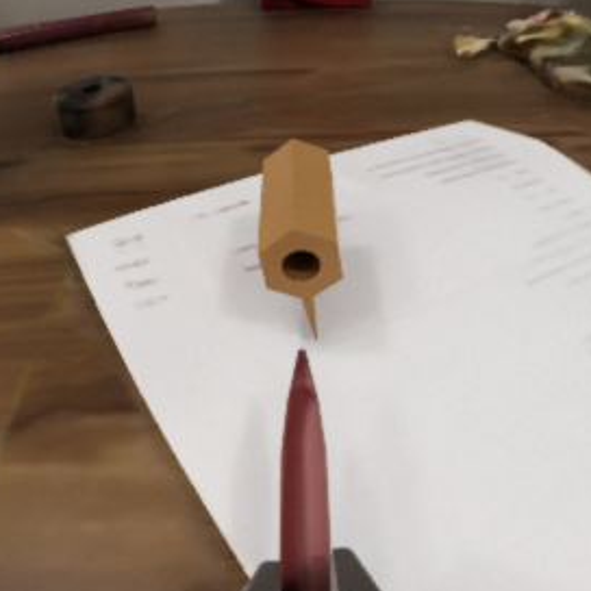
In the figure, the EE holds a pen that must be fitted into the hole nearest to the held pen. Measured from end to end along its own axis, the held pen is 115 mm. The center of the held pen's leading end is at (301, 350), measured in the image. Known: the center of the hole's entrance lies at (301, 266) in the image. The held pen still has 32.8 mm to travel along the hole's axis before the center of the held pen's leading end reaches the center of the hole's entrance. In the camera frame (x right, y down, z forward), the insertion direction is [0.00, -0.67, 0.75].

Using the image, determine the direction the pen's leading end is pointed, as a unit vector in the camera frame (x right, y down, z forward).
[0.00, -0.67, 0.74]
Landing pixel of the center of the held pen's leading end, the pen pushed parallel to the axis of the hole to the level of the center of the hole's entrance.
(300, 265)
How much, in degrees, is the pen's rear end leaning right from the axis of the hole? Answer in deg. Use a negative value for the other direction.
0
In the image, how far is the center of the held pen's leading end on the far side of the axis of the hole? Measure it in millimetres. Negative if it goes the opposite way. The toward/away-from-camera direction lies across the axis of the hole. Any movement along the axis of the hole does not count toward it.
0
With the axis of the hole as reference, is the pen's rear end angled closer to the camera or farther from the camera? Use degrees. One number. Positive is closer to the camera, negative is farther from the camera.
0
